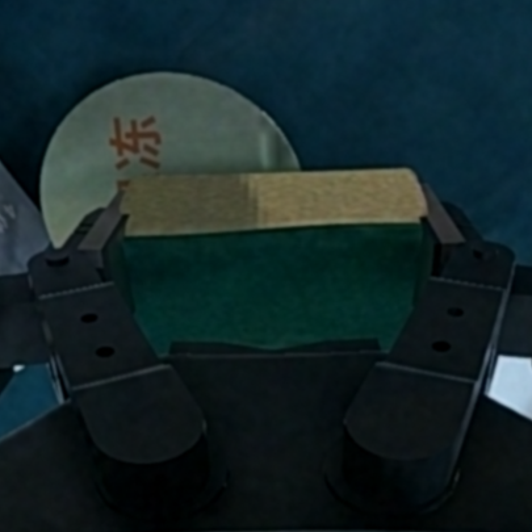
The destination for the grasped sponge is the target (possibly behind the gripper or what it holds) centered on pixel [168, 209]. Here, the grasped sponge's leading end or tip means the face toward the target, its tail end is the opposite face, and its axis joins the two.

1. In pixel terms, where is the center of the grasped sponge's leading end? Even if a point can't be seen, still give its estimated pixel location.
(281, 328)

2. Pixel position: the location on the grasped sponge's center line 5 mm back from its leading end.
(282, 340)

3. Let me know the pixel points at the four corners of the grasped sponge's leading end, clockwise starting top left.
(131, 173), (414, 160), (386, 427), (188, 436)

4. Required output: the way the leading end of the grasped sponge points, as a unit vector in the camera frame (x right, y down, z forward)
[-0.03, -0.42, 0.91]

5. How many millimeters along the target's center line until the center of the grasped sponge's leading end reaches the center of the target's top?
12.6 mm

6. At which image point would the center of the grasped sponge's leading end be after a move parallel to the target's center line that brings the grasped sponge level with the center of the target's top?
(281, 307)

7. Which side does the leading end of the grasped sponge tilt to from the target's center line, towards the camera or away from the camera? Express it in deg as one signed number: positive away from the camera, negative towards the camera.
-12

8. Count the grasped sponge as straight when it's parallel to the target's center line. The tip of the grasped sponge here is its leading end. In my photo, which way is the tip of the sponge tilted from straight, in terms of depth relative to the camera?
Toward the camera

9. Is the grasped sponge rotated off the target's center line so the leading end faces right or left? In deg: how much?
left, 4°

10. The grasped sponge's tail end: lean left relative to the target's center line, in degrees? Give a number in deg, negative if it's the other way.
-4

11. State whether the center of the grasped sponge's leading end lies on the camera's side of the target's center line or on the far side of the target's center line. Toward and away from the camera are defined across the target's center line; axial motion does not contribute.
far side
